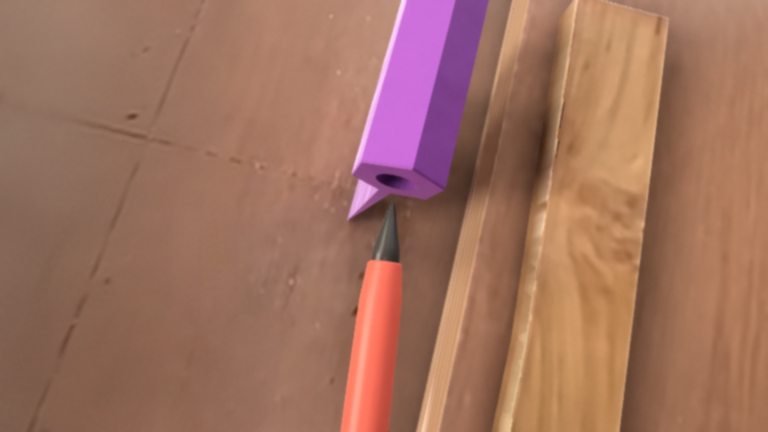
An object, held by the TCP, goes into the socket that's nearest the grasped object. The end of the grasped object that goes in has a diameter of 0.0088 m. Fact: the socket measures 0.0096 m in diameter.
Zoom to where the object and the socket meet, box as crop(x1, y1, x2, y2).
crop(250, 130, 500, 380)
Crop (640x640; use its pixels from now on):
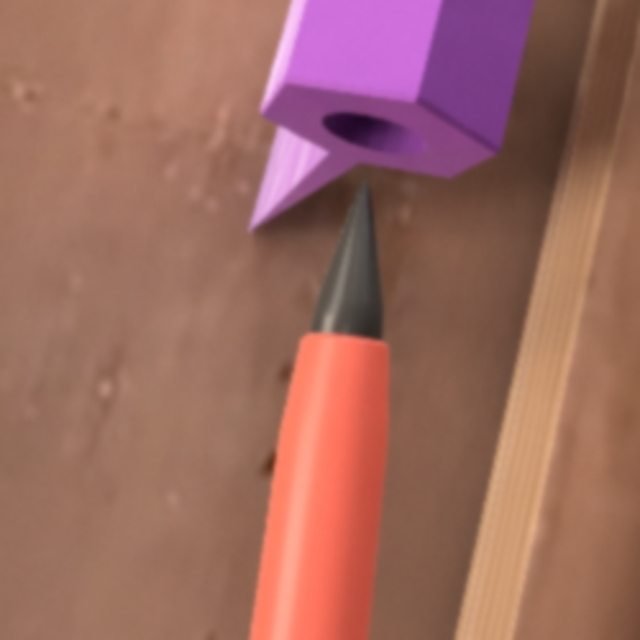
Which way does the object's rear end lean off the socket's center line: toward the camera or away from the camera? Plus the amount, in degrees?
toward, 1°
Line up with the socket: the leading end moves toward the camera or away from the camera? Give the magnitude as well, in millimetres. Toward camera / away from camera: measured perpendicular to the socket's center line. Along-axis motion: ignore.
away, 2 mm
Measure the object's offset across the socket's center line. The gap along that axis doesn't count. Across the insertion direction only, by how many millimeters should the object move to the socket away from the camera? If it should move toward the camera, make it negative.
+2 mm
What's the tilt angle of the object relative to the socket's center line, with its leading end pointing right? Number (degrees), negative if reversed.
-7
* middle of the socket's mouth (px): (374, 134)
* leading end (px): (365, 181)
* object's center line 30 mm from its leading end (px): (321, 546)
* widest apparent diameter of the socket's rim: 109 px
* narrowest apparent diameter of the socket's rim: 33 px
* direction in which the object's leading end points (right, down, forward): [0.12, -0.97, 0.22]
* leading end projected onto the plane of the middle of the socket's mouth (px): (379, 126)
